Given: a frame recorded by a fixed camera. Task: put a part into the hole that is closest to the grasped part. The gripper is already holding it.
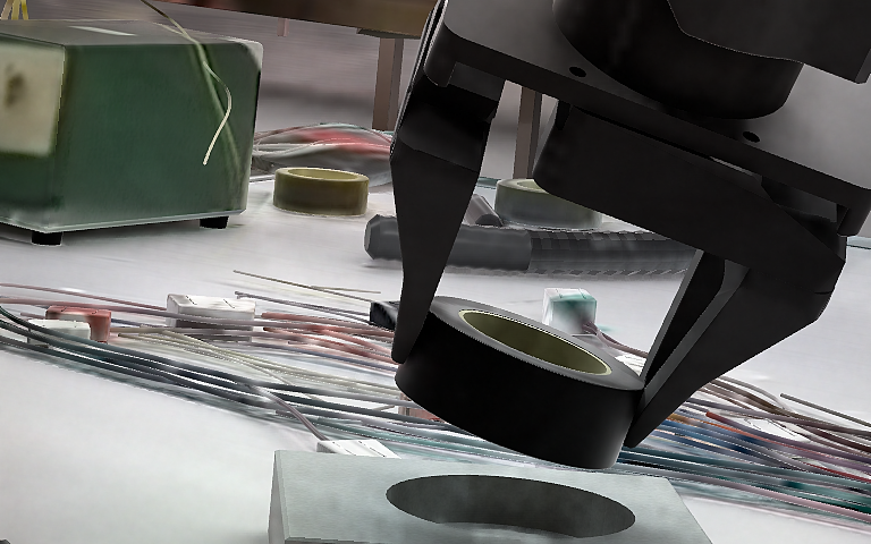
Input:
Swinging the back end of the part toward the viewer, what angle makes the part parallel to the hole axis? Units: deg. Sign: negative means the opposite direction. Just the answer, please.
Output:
-0.5

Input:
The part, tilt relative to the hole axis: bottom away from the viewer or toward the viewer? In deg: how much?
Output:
away, 0.5 deg

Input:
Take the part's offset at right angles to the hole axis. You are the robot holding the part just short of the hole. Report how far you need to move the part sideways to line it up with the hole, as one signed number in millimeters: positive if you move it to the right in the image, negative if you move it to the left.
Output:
+3.6 mm

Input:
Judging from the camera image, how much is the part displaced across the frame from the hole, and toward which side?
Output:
3.6 mm toward the left

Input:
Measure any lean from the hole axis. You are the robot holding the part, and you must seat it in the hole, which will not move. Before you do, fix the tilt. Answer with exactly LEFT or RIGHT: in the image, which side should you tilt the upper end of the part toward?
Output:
LEFT
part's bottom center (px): [504, 421]
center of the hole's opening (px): [510, 505]
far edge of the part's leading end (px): [507, 397]
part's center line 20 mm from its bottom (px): [533, 345]
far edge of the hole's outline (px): [513, 477]
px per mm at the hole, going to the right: 4.1
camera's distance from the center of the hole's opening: 67.1 cm
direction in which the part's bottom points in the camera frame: [-0.35, 0.92, 0.17]
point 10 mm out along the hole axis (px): [514, 465]
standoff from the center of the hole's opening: 20.7 mm
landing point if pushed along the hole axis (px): [495, 503]
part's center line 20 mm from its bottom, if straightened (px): [512, 340]
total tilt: 15.4 deg
